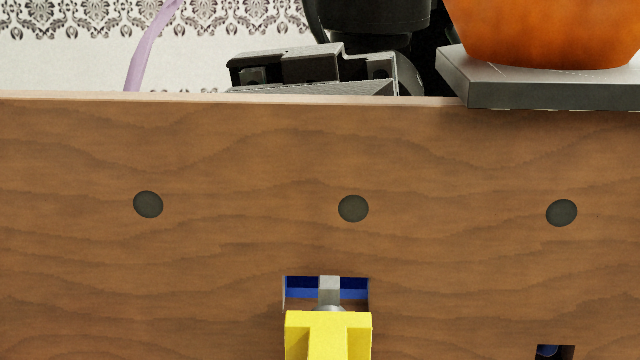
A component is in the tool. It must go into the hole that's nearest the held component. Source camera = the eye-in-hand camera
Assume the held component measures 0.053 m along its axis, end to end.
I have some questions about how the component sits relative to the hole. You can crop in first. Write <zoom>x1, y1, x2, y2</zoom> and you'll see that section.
<zoom>230, 170, 420, 360</zoom>
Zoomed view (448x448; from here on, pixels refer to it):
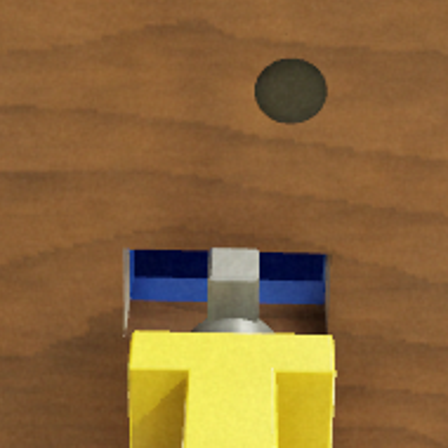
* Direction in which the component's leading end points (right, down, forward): [0.02, -0.48, 0.88]
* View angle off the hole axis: 33°
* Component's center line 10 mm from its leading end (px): (231, 410)
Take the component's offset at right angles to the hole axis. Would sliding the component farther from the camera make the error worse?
No
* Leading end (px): (233, 324)
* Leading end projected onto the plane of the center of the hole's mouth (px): (234, 275)
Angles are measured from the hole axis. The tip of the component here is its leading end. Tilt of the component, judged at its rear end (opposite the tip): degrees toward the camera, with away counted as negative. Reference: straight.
-6°
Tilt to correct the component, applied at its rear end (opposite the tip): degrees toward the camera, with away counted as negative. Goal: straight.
6°
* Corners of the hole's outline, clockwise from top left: (124, 250), (330, 254), (326, 340), (125, 335)
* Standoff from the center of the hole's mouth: 7.4 mm
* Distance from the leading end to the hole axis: 2.2 mm
